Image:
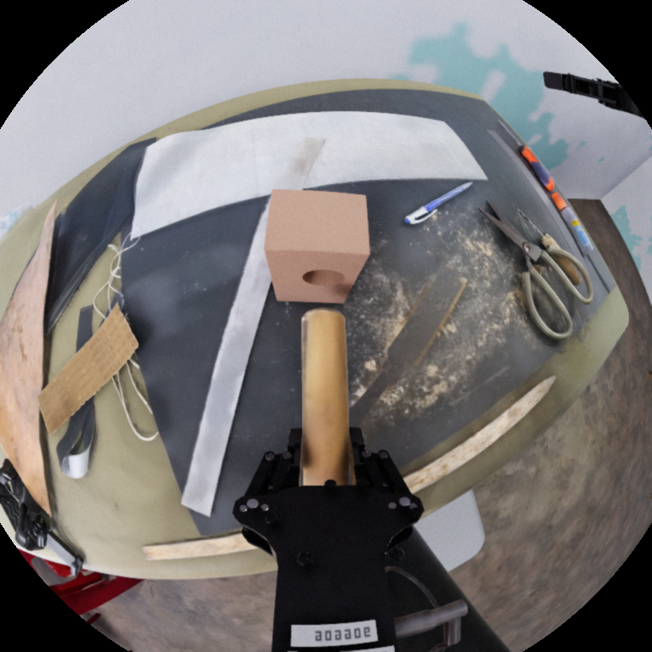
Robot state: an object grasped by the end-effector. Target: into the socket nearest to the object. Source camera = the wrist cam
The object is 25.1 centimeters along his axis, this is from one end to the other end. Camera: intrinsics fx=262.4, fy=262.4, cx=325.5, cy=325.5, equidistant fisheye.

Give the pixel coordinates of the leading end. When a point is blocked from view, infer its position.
(323, 314)

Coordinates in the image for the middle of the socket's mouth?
(323, 278)

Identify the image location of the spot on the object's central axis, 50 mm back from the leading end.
(324, 381)

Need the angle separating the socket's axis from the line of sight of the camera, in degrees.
67°

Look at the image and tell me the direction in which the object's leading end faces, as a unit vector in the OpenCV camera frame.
[-0.01, -0.94, 0.34]

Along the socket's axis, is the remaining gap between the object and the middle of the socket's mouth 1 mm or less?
No

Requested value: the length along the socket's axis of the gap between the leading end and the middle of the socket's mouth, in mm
28.7 mm

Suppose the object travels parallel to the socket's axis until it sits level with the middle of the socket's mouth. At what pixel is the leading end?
(324, 278)

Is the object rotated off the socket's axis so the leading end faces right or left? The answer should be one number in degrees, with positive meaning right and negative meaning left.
-1

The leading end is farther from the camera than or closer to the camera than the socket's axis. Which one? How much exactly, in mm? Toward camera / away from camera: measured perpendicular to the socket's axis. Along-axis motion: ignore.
Closer, 0.1 mm

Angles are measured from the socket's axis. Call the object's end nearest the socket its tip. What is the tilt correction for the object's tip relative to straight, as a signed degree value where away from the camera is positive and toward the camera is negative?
-7°

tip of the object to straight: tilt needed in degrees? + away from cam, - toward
-7°
